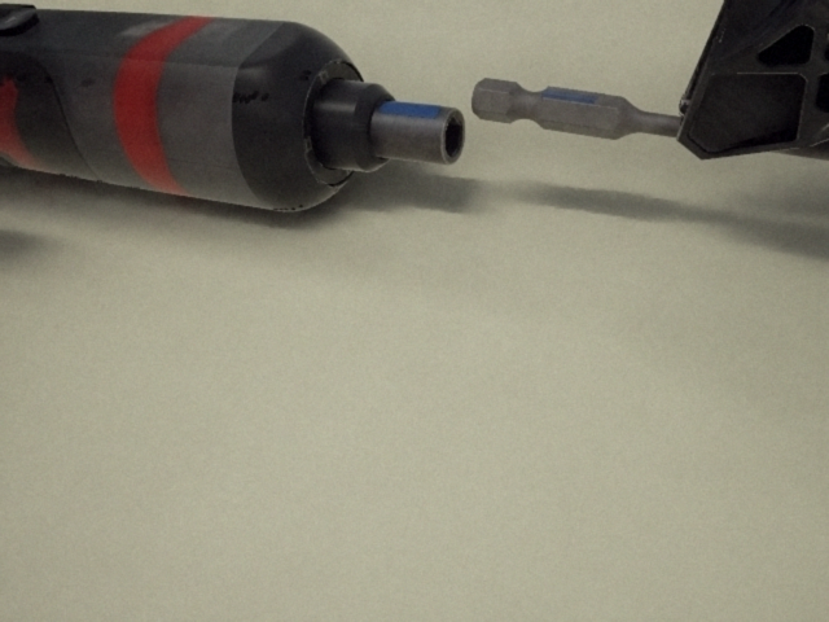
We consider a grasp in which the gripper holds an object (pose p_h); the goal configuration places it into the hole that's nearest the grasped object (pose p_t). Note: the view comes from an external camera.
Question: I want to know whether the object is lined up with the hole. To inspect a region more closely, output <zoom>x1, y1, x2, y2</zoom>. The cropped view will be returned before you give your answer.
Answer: <zoom>380, 0, 620, 240</zoom>
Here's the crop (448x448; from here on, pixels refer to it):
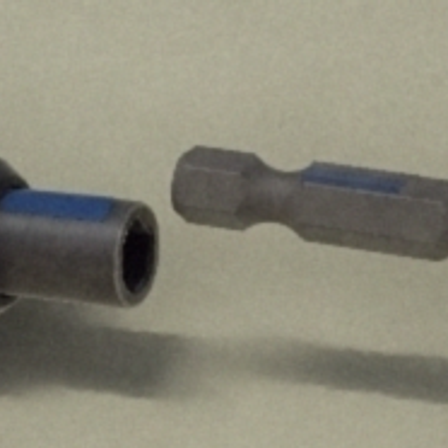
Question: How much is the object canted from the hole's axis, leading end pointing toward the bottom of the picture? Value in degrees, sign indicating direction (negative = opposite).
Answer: -3
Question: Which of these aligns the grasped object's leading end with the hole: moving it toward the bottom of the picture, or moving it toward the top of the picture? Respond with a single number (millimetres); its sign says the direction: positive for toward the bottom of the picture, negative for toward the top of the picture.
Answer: 7.1
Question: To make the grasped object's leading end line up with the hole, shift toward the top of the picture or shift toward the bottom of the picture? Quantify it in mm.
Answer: Down, 7.1 mm
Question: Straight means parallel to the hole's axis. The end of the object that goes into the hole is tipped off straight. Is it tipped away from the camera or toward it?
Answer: toward
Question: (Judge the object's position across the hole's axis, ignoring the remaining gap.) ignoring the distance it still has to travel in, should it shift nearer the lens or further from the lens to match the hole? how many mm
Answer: further from the lens, 2.4 mm
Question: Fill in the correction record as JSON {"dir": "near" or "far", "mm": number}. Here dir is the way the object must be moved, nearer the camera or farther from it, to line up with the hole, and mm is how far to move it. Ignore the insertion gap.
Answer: {"dir": "far", "mm": 2.4}
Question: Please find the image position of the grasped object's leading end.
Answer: (180, 182)
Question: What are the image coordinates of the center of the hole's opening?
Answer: (138, 255)
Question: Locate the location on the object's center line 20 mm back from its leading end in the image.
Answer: (388, 213)
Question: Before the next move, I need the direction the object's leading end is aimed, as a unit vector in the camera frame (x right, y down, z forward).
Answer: [-0.91, -0.22, 0.36]
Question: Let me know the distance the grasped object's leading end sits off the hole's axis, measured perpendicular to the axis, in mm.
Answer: 7.5 mm
